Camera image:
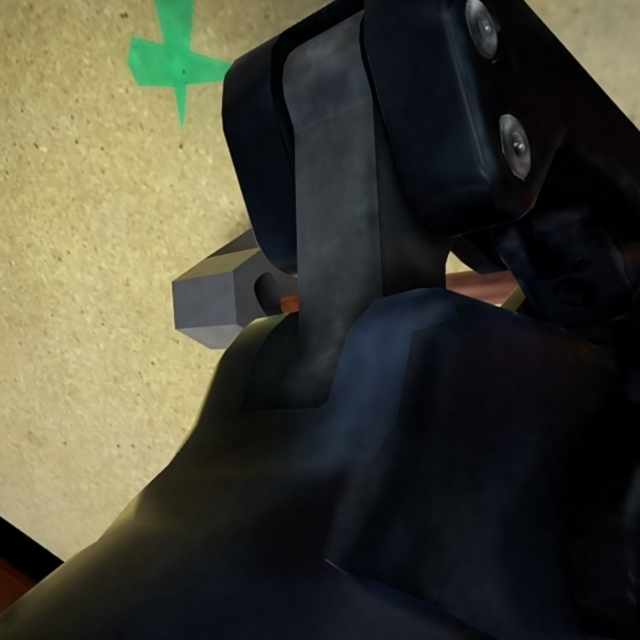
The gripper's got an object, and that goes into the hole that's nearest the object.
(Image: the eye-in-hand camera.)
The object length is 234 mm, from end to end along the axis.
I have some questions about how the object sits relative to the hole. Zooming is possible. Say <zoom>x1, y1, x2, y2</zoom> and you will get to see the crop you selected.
<zoom>220, 260, 360, 400</zoom>
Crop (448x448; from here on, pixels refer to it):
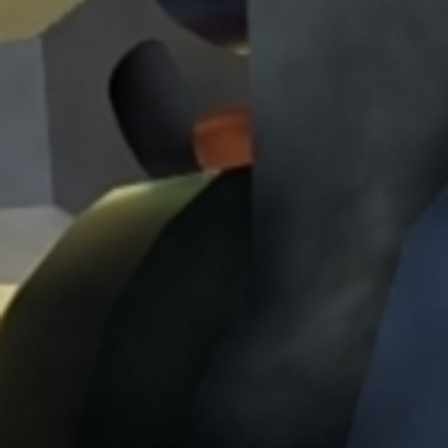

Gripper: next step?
Tilt the object's rear end 6° away from the viewer, pivoting on its leading end. Move the object 5 mm toward the top of the picture and 4 mm toward the viewer. Then guide it straight in.

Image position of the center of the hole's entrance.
(158, 116)

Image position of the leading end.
(206, 158)

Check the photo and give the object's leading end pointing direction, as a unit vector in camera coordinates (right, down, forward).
[-0.62, 0.05, 0.78]

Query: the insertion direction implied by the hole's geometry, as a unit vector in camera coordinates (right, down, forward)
[-0.69, 0.05, 0.72]

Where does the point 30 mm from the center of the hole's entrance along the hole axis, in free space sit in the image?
(339, 94)

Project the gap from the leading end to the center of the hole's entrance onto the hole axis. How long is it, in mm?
3 mm

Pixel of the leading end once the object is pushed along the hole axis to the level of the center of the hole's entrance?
(192, 160)
